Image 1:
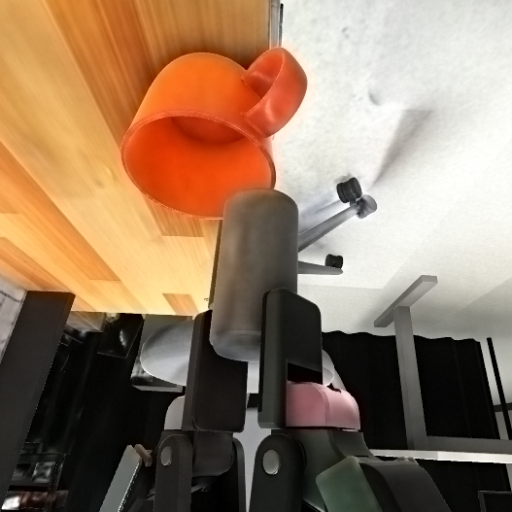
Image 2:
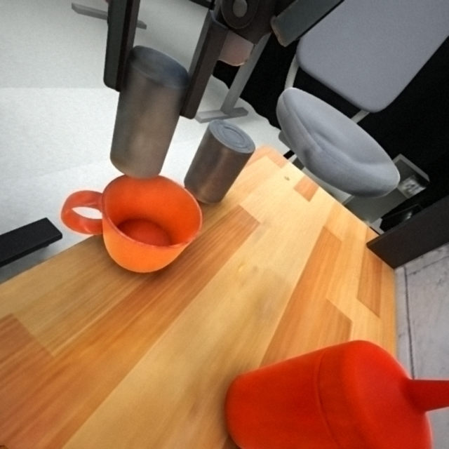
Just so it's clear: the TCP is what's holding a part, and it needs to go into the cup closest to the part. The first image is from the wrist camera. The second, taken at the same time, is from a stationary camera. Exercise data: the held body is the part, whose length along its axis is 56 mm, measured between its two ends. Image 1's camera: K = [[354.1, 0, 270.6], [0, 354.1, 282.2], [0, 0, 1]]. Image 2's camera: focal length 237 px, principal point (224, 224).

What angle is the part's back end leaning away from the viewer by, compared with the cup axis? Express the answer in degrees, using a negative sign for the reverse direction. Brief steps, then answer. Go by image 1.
If it were straight, the part would be seen about 54° from end-on
It's seen about 54° from end-on
Its back end leans 54 - 54 = 0°
Answer: 0

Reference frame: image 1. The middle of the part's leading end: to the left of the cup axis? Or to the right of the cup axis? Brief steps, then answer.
Leading end at (261, 210), cup at (200, 176)
Gap along the axis ≈ 12.3 mm
Pushed straight in, it lands at (263, 185)
Its miss has a component of 63.4 px to the right
Scale that way ≈ 2.59 px/mm
Offset = 63.4 / 2.59 = 24.5 mm
Answer: Right
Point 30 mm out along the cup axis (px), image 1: (189, 243)
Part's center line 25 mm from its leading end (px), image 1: (257, 269)
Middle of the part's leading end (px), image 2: (136, 162)
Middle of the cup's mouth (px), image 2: (156, 206)
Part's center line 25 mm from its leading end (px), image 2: (146, 124)
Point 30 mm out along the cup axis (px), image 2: (171, 167)
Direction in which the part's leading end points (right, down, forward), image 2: [-0.44, 0.60, 0.67]
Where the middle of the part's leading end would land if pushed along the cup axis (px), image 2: (132, 178)
